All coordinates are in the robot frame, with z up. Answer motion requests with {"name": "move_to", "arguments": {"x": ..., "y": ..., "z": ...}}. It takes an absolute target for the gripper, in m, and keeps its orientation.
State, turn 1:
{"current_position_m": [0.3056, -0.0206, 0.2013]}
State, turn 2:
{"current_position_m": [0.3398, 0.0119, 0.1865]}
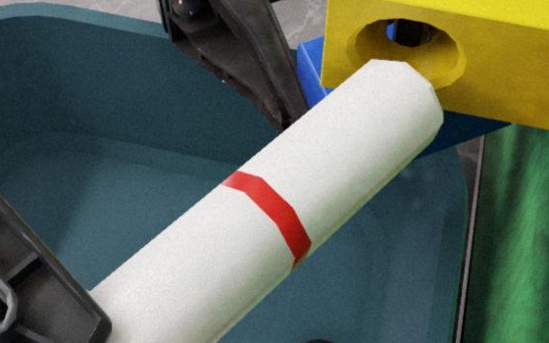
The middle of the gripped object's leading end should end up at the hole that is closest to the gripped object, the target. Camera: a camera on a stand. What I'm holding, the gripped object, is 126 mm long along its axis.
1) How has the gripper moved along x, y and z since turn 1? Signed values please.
[0.0342, 0.0325, -0.0148]

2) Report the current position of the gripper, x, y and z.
[0.3398, 0.0119, 0.1865]

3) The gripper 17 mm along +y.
{"name": "move_to", "arguments": {"x": 0.3398, "y": 0.0289, "z": 0.1865}}
